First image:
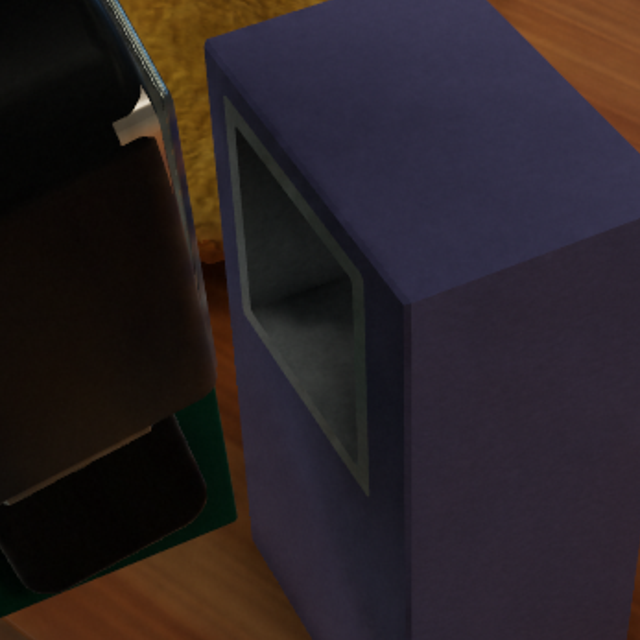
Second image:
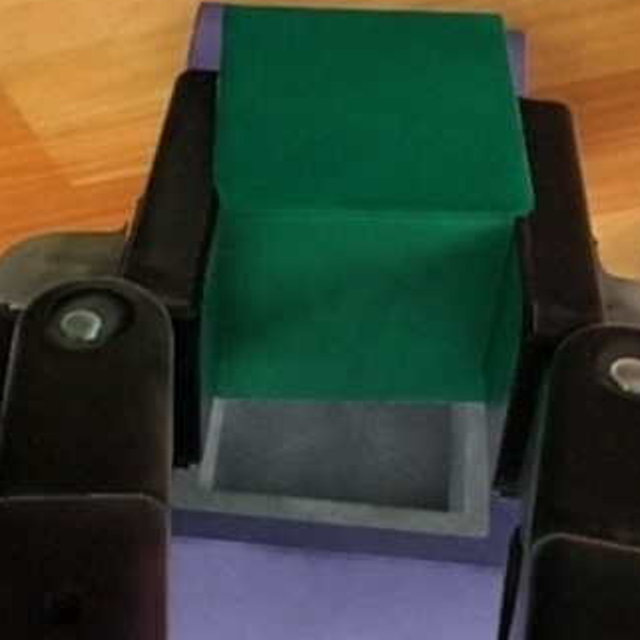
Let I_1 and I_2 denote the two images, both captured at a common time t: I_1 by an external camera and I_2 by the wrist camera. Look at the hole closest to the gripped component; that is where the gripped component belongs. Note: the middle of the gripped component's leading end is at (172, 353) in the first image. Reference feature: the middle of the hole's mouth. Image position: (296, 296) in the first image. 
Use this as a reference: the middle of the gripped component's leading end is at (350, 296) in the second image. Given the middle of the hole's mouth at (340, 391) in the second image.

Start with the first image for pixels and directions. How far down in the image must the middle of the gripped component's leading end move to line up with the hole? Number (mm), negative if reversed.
-1.2
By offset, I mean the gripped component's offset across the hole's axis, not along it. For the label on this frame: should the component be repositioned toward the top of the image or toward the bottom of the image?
Top
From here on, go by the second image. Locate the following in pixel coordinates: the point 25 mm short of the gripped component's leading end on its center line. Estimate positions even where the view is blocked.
(366, 132)
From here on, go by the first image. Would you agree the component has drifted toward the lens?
No
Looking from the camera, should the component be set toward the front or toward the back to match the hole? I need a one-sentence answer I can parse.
It should be set toward the front.
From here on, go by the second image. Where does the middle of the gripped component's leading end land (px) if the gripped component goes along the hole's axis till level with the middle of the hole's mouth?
(342, 379)
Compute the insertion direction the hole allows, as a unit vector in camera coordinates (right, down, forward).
[-0.06, 0.68, 0.73]
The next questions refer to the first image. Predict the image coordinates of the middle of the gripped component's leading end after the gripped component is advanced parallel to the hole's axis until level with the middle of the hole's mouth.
(297, 307)
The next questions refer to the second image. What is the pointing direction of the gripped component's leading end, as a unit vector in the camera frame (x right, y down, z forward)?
[-0.06, 0.70, 0.72]
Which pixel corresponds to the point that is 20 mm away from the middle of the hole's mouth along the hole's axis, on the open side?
(351, 283)
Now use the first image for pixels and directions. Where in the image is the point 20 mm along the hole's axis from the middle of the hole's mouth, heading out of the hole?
(136, 355)
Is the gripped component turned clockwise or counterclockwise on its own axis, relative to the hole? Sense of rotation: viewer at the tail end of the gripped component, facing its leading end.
Counterclockwise
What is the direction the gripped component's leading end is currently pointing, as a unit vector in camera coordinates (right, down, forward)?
[0.90, -0.35, 0.26]
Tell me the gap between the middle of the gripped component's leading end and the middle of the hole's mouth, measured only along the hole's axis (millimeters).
15.7 mm
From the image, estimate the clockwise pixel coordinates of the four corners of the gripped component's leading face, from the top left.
(106, 185), (206, 325), (240, 522), (145, 376)
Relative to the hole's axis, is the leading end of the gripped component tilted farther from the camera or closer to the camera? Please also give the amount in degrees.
Closer, 1°
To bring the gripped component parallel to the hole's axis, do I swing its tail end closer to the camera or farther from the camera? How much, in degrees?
Closer, 1°
